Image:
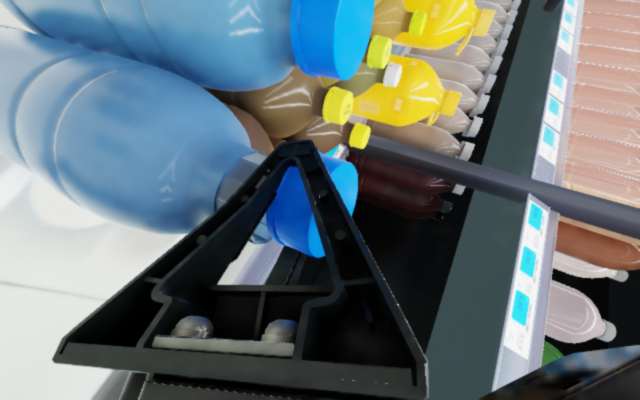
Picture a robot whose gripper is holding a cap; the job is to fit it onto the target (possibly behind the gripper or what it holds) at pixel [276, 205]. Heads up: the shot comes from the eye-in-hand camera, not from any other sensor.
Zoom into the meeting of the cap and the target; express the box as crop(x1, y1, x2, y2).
crop(220, 130, 380, 290)
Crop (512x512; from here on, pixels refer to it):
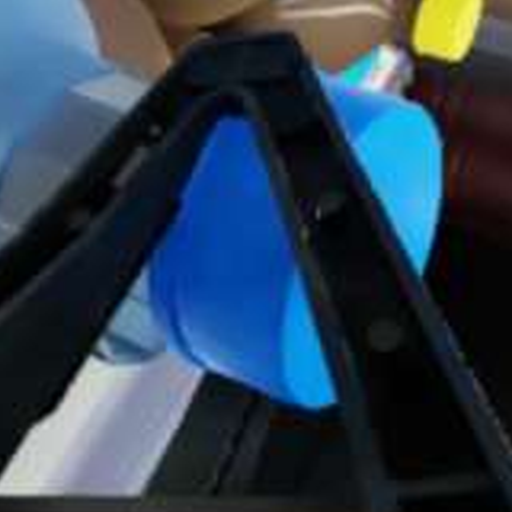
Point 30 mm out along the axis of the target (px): (384, 331)

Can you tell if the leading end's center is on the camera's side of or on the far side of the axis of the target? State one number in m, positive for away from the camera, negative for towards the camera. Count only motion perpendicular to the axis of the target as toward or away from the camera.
0.0069

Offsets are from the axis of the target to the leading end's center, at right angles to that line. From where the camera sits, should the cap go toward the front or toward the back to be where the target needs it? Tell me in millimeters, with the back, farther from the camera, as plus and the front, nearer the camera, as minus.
-6.9 mm
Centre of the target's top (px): (180, 240)
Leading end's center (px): (256, 216)

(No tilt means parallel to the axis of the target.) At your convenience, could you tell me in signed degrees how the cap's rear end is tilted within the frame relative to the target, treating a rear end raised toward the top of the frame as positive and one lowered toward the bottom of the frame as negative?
+2°
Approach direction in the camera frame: [-0.87, -0.36, 0.33]

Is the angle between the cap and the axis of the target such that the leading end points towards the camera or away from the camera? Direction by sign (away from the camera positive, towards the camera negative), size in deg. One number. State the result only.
7
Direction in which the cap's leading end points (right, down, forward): [-0.84, -0.30, 0.44]
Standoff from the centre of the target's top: 0.0056 m
